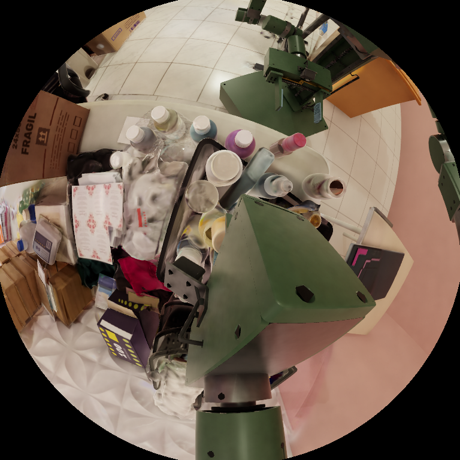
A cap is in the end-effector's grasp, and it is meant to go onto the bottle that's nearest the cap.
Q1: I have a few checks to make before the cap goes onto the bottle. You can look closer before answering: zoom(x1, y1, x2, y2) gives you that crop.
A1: zoom(170, 170, 270, 270)
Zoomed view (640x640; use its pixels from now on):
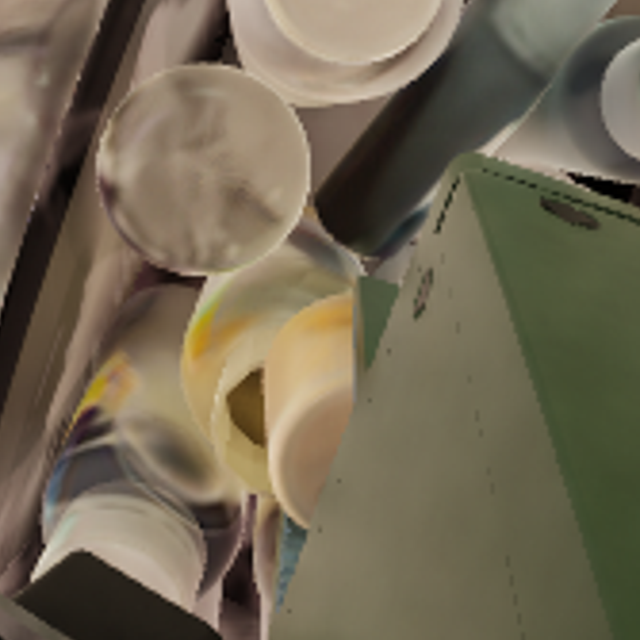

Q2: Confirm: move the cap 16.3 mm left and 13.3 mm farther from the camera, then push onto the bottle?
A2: Not yet. Swing the cap's tail end 14 degrees closer to the camera, pivoting on its leading end. Then make that move, and slide it straight on.

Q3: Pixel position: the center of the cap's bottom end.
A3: [358, 376]

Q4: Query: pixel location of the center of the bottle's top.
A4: [287, 430]

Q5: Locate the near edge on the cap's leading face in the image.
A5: [352, 290]

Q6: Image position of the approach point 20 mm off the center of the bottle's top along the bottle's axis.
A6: [287, 463]

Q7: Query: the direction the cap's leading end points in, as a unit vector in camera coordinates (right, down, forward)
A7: [-0.13, -0.51, 0.85]

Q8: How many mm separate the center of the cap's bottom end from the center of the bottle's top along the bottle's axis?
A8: Can't tell exactly from this far: probably 0 to 20 mm. A closer look would settle it.

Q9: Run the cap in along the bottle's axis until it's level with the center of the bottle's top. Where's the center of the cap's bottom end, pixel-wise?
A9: [356, 365]
